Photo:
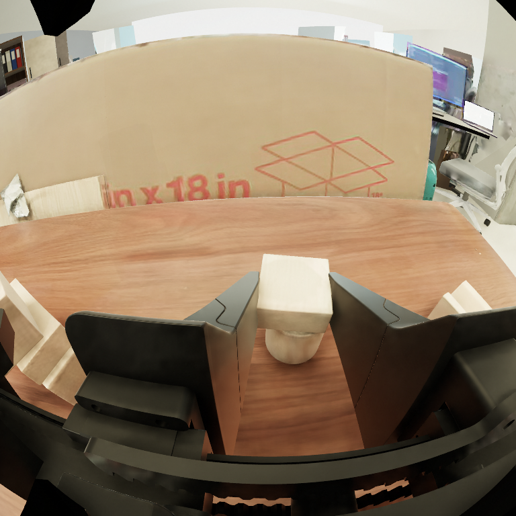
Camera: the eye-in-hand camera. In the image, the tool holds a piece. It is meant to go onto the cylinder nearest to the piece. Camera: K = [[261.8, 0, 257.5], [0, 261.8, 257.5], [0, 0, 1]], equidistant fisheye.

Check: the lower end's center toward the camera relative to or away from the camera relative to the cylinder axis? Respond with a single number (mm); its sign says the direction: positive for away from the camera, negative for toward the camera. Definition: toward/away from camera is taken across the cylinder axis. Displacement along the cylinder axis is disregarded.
0.3
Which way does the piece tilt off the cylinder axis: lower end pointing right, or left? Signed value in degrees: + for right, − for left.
0
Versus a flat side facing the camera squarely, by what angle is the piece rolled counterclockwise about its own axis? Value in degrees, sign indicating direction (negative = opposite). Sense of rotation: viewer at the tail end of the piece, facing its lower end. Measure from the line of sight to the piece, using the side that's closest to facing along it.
6
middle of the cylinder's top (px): (299, 307)
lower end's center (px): (292, 302)
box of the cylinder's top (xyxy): [267, 283, 331, 335]
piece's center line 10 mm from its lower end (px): (294, 288)
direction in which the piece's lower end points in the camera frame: [0.00, 0.72, 0.70]
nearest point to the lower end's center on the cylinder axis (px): (300, 305)
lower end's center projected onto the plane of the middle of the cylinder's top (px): (291, 305)
